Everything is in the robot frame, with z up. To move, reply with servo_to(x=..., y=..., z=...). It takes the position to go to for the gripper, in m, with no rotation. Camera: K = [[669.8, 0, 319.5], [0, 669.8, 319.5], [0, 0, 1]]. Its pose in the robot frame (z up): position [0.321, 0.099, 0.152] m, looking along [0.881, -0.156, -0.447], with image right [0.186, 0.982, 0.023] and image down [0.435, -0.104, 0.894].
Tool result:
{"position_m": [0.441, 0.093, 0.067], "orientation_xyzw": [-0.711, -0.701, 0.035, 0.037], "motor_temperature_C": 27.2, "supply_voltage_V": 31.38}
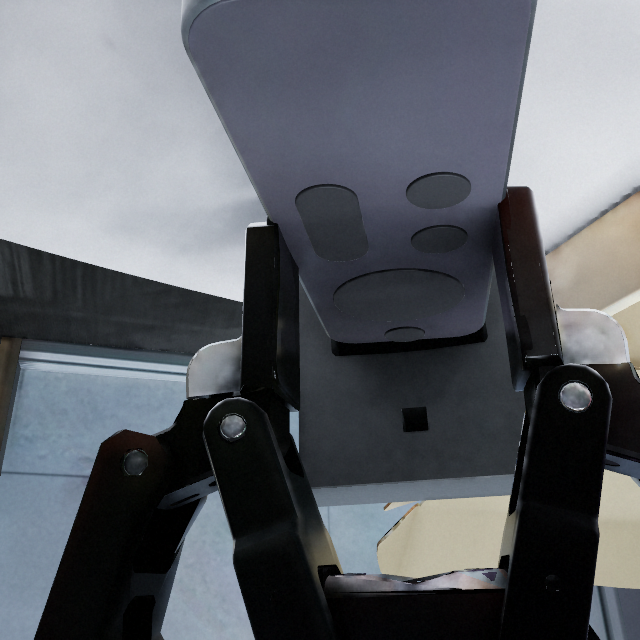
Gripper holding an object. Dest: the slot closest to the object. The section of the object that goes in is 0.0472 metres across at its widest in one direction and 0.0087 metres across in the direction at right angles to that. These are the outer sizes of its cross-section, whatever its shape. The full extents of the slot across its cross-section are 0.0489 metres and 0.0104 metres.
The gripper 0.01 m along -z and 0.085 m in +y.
servo_to(x=0.441, y=0.178, z=0.057)

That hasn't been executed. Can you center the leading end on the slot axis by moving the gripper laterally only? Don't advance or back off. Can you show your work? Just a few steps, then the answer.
Now at [0.441, 0.093, 0.067]
Move by [0.000, 0.000, 0.001]
x: 0.441 + 0.000 = 0.441
y: 0.093 + 0.000 = 0.093
z: 0.067 + 0.001 = 0.068
Answer: servo_to(x=0.441, y=0.093, z=0.068)
